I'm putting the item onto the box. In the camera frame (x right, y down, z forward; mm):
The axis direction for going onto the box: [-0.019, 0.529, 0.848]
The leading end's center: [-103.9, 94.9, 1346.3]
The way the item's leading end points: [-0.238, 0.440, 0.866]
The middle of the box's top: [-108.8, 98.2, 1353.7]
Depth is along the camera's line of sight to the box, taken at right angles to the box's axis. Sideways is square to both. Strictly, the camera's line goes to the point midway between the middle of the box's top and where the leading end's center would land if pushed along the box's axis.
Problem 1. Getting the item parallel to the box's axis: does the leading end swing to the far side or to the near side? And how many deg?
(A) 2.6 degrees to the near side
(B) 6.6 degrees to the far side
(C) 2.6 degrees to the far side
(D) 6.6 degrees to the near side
D
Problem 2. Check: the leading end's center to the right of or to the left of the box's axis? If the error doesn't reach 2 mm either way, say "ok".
right
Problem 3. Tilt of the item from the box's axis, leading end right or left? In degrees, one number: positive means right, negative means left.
-11.9
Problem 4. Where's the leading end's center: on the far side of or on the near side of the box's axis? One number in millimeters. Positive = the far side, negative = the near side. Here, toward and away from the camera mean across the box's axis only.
-2
